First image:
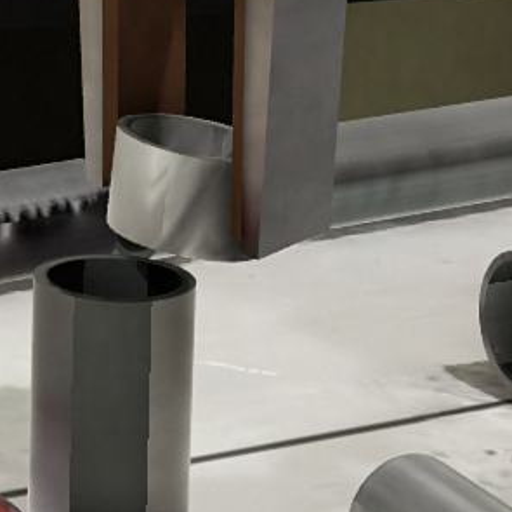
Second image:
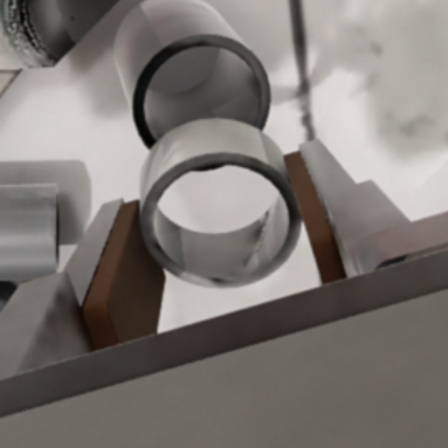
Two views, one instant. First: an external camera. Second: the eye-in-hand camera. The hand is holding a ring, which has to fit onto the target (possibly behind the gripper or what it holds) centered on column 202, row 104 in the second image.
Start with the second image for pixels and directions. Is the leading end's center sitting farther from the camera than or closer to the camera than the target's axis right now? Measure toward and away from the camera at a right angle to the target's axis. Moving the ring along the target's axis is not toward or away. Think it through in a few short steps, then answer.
The second image: leading end at [215, 181], target at [202, 104]
The first image: leading end at [184, 238], target at [114, 277]
Let g be the gap along the axis, d the offset away from the second image's camera, and s the offset to the right in the second image
s ≈ -2.4 mm
In the second image it looks 13.6 mm out along the axis: 0.31 g + 0.95 d + 0.02 s = 13.6
In the first image it looks 6.7 mm out along the axis: 0.96 g + 0.21 d + 0.2 s = 6.7
Solving: g = 4.7 mm, d = 12.8 mm
Answer: Farther
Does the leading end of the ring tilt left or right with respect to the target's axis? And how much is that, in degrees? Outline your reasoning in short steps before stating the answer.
Leading end at [215, 181]
10 mm back along its center line: [219, 207]
If it were straight, that would be at [222, 203]
The difference has a component of 4.7 px left
At about 6.01 px/mm, that's 4.7 / 6.01 = 0.8 mm
Its tail end leans asin(0.8 / 10) = 5° that way, so its leading end points right
Answer: Right, 5°
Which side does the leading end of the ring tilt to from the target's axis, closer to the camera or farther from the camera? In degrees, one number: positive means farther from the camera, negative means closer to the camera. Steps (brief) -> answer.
Leading end at [215, 181]
10 mm back along its center line: [219, 207]
If it were straight, that would be at [222, 203]
The difference has a component of 2.7 px farther from the camera
At about 5.52 px/mm, that's 2.7 / 5.52 = 0.5 mm
Its tail end leans asin(0.5 / 10) = 3° that way, so its leading end points closer to the camera
Answer: -3
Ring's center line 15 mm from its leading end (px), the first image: [197, 148]
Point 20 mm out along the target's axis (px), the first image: [121, 154]
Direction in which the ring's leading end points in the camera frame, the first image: [-0.14, 0.94, 0.30]
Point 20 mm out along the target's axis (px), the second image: [216, 140]
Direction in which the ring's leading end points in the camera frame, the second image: [-0.05, -0.35, 0.94]
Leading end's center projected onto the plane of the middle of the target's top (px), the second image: [212, 171]
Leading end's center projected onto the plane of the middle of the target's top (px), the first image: [182, 266]
